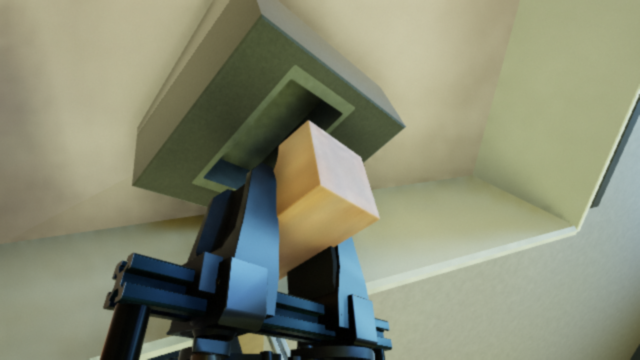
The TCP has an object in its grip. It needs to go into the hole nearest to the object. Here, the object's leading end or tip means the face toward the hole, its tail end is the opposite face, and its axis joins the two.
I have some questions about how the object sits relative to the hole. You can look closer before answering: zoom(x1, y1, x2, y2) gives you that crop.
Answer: zoom(150, 10, 420, 280)
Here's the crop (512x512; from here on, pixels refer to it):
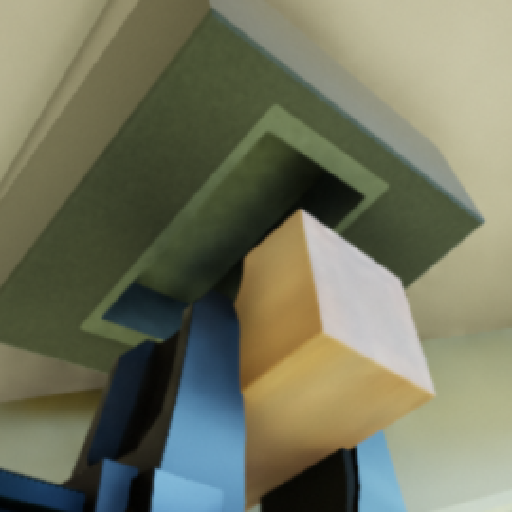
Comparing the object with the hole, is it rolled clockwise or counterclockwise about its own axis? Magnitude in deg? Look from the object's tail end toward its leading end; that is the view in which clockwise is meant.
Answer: clockwise, 1.6°
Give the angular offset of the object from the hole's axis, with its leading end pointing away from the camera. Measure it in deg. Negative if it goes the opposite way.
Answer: 1.6
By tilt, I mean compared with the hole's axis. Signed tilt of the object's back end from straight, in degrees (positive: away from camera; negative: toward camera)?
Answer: -1.6°
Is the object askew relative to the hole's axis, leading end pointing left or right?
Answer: right
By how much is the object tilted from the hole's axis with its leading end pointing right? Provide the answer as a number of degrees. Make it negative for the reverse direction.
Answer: 7.2
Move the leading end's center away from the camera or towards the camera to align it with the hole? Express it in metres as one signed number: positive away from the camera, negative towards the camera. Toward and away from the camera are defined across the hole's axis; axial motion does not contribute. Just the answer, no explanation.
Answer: 0.0000
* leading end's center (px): (249, 328)
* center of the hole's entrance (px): (230, 258)
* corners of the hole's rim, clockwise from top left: (267, 129), (366, 196), (203, 354), (100, 318)
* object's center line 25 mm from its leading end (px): (258, 429)
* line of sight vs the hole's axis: 44.1°
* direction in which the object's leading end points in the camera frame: [-0.14, -0.75, 0.65]
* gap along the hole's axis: 0.0218 m
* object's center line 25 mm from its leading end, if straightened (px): (275, 428)
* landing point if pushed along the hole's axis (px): (231, 258)
